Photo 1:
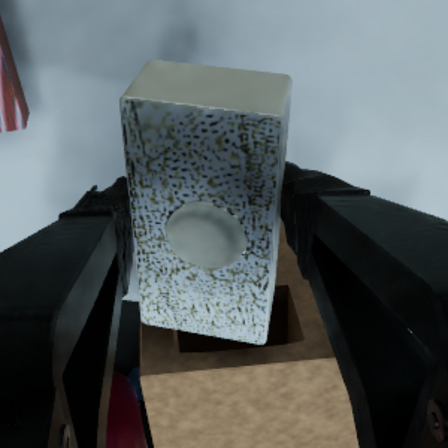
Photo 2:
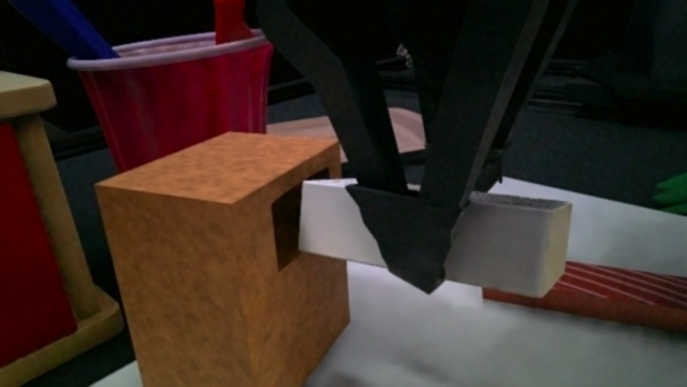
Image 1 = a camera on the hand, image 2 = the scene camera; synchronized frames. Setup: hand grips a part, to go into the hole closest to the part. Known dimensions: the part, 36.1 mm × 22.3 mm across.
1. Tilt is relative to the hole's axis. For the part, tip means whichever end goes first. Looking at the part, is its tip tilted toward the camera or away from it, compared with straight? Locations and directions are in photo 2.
away
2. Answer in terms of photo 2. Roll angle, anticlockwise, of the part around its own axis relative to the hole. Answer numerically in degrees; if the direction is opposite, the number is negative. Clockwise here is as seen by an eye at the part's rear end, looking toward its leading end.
-17
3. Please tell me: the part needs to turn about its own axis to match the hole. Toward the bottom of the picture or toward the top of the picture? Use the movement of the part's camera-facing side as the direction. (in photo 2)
Down
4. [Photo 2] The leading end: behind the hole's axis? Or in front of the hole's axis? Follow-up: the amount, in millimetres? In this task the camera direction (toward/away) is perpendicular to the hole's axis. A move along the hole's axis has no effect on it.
Behind, 6.9 mm
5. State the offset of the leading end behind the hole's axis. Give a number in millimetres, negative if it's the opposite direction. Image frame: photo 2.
6.9
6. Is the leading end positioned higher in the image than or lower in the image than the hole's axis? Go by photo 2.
Higher
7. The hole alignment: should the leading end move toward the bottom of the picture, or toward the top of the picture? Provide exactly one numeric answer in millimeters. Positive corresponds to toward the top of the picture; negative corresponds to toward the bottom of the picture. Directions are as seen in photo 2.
-2.2
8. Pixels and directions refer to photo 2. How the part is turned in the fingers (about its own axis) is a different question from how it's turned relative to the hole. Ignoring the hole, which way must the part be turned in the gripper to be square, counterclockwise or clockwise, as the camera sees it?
It must be turned counterclockwise in the gripper.
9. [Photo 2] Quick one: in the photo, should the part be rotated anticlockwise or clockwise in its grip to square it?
It should be rotated anticlockwise in its grip.
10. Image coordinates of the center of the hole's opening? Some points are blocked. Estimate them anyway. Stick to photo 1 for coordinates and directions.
(234, 318)
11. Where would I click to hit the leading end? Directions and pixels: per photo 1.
(209, 307)
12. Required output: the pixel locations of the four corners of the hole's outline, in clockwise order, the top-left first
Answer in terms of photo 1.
(171, 296), (288, 284), (305, 342), (174, 355)
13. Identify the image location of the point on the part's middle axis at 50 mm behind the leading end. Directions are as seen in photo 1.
(208, 166)
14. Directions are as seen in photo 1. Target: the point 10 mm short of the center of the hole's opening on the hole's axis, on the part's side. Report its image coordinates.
(233, 294)
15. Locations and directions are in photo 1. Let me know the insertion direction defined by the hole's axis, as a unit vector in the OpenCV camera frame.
[0.11, 0.83, 0.55]
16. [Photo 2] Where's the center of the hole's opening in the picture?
(305, 214)
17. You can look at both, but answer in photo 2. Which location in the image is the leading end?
(328, 211)
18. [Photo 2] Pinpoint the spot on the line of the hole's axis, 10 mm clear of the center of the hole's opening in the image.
(332, 218)
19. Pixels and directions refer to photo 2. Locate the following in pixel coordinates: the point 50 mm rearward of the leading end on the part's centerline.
(477, 233)
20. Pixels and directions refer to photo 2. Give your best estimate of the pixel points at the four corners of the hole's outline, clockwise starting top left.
(270, 202), (328, 164), (332, 225), (278, 273)
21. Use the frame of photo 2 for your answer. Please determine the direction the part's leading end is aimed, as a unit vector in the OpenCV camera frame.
[-0.87, -0.11, 0.47]
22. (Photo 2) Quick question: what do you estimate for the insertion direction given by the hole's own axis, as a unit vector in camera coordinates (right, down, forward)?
[-0.90, -0.11, 0.42]
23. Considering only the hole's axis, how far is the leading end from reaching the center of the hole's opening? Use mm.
4.6 mm
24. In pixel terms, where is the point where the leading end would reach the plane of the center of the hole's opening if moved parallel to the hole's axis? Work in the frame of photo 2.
(316, 209)
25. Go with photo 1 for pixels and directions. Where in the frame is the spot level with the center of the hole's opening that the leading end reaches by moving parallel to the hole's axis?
(210, 317)
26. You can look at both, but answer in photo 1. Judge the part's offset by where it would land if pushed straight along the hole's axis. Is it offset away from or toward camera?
Away
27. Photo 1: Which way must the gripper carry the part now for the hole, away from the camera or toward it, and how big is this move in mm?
Toward the camera, 0.6 mm.
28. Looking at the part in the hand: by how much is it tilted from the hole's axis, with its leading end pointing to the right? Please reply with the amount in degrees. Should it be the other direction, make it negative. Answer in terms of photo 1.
-4
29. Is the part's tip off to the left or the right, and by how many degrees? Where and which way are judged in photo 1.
The left, 4°
